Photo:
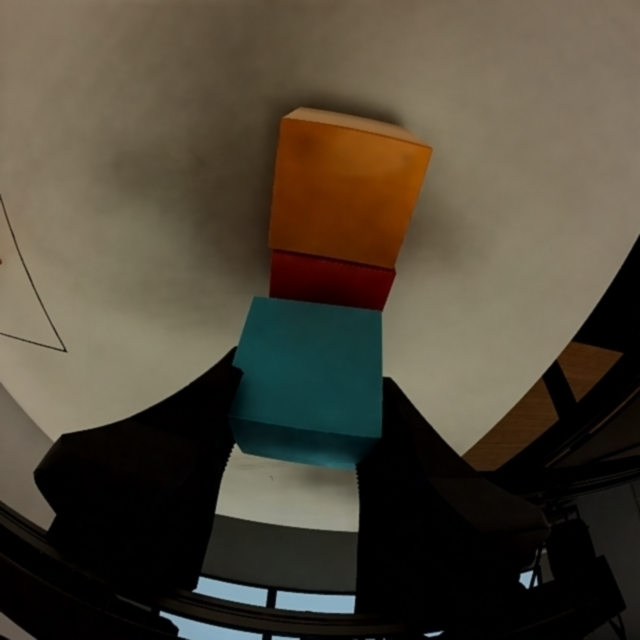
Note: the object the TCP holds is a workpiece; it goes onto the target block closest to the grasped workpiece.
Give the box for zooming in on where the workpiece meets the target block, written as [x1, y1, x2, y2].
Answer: [160, 150, 480, 470]
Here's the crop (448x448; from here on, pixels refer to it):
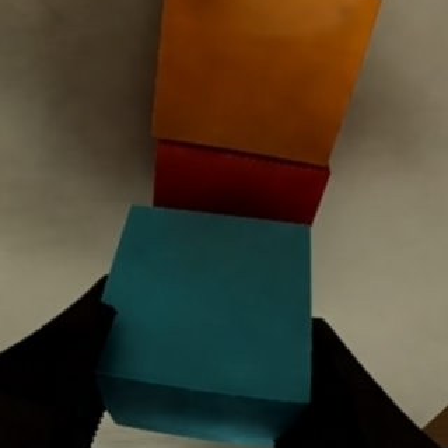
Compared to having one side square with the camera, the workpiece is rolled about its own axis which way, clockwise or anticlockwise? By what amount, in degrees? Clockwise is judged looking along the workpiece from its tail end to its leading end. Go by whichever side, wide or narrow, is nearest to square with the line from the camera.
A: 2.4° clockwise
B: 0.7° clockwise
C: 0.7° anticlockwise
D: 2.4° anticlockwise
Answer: D
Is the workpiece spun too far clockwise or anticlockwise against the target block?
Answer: anticlockwise
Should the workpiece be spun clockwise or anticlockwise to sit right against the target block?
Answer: clockwise
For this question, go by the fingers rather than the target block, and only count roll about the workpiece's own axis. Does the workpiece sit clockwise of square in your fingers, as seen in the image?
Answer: No
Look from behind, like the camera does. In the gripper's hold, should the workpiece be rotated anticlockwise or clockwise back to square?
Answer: It should be rotated clockwise by 8.9 degrees.
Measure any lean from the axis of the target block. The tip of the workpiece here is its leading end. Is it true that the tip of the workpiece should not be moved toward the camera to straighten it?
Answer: Yes
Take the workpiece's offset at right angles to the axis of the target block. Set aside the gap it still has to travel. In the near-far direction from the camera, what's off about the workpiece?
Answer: It's too far from the camera.
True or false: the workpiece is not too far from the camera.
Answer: False
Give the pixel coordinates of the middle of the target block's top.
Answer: (231, 224)
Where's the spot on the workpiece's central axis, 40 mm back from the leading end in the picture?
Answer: (193, 420)
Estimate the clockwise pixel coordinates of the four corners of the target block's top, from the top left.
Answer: (155, 142), (332, 172), (289, 289), (148, 268)
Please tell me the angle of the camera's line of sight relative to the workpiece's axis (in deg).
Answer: 55.3°
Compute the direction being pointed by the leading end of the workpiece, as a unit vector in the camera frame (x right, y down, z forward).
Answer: [0.11, -0.78, 0.62]
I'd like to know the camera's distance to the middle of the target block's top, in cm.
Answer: 11.1 cm
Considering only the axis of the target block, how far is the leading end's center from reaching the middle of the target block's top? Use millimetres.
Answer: 5.8 mm
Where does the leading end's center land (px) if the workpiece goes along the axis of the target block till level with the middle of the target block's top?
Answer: (217, 249)
